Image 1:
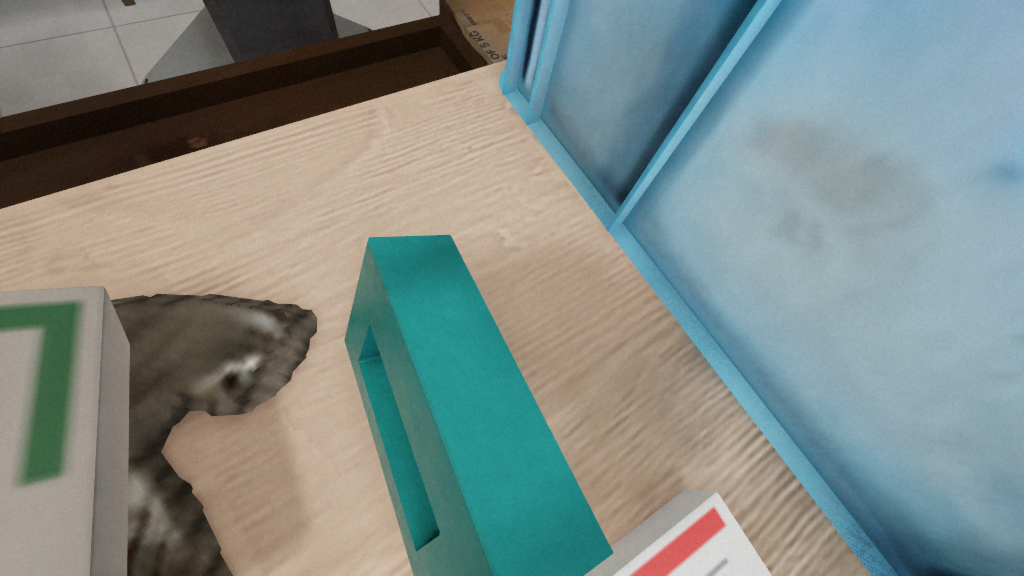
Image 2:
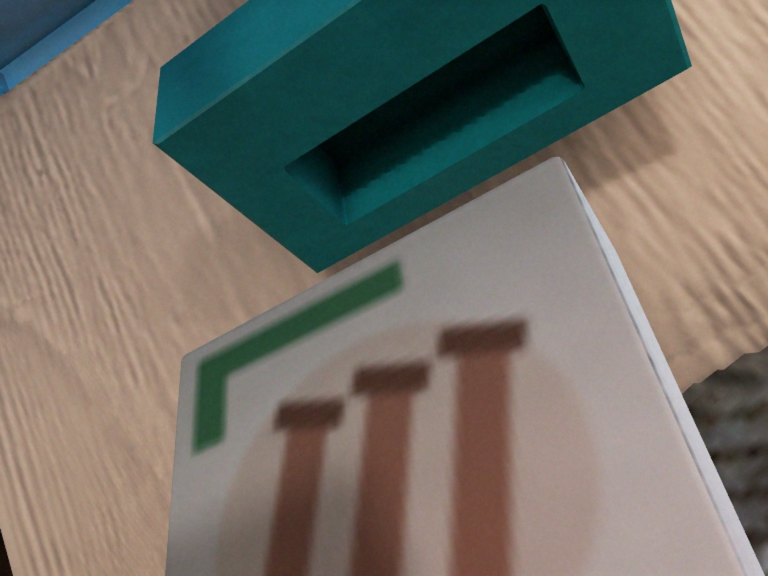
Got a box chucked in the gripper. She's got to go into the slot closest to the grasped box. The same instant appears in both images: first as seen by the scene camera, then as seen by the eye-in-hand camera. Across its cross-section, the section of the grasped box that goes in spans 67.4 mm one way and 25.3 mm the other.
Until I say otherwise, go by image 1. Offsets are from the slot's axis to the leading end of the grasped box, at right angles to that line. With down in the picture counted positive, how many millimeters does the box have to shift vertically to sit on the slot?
15 mm

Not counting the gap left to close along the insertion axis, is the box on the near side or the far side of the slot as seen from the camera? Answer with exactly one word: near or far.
near

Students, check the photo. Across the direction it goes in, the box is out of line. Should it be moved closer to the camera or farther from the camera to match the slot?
Farther

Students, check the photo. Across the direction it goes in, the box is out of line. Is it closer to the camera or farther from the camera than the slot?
Closer
